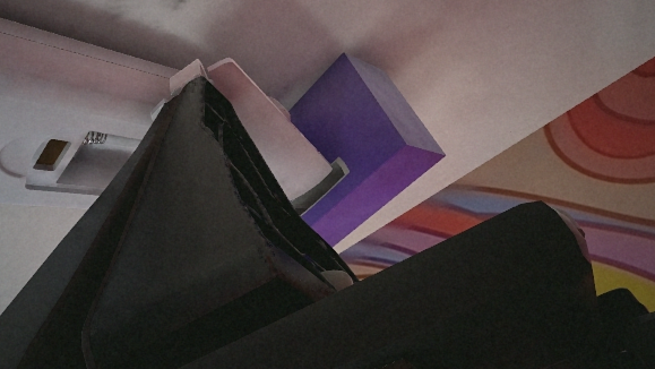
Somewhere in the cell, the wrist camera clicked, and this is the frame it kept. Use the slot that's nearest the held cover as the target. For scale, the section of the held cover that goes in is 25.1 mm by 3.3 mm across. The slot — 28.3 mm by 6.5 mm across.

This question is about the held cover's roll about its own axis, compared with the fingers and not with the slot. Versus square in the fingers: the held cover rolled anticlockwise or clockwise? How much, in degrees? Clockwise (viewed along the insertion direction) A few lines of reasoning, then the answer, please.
Across its leading end, its midline runs from [282, 203] to [327, 175]
Square in the fingers, that would run from [281, 202] to [327, 177]
So it's rolled about 3° anticlockwise
=> 3° anticlockwise
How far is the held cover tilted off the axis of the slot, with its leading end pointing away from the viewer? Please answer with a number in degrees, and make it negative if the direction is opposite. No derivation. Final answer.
9
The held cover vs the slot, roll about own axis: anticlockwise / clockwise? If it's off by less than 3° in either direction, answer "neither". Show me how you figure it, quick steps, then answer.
Across its leading end, its midline runs from [282, 203] to [327, 175]
Matched to the slot, that would run from [281, 203] to [327, 176]
So it's rolled about 1° anticlockwise
=> neither
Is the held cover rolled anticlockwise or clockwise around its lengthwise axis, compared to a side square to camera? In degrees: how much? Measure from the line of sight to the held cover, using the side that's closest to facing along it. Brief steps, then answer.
Across its leading end, its midline runs from [282, 203] to [327, 175]
Square to the camera, that would run from [286, 210] to [322, 169]
So it's rolled about 21° clockwise
=> 21° clockwise
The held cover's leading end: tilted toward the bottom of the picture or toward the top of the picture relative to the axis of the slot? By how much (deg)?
21° down
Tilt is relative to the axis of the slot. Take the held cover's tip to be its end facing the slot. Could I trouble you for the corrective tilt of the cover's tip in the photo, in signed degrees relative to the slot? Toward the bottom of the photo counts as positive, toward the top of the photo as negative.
-21°
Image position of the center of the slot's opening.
[313, 192]
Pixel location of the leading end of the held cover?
[304, 190]
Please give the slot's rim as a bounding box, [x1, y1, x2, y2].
[284, 160, 345, 223]
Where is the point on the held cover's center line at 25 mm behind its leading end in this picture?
[265, 155]
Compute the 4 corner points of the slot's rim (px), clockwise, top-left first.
[284, 208], [336, 160], [345, 175], [291, 223]
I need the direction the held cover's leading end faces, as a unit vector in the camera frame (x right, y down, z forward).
[0.48, 0.48, 0.73]
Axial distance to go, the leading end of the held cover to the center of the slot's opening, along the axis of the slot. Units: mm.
5.1 mm
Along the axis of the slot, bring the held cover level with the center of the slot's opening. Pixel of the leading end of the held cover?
[314, 191]
